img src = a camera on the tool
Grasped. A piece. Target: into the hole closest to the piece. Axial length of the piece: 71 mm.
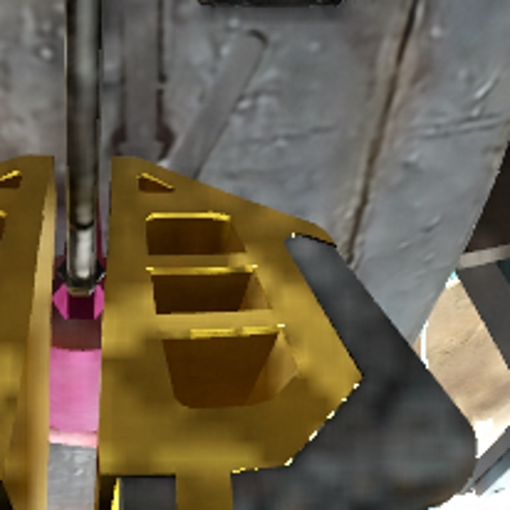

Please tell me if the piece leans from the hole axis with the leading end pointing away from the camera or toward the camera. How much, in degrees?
11 degrees away

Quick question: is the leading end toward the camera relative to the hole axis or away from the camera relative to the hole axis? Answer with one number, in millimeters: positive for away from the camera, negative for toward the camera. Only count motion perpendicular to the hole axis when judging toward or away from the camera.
+0.3

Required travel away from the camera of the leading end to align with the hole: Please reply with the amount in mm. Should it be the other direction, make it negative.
-0.3

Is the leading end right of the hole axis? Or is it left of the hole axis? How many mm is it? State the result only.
0.1 mm right

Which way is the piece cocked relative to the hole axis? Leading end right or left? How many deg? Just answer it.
0 degrees
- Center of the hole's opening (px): (80, 299)
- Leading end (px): (81, 281)
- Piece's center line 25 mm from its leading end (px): (81, 207)
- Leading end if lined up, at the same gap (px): (80, 283)
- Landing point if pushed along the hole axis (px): (80, 297)
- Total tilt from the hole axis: 11 degrees
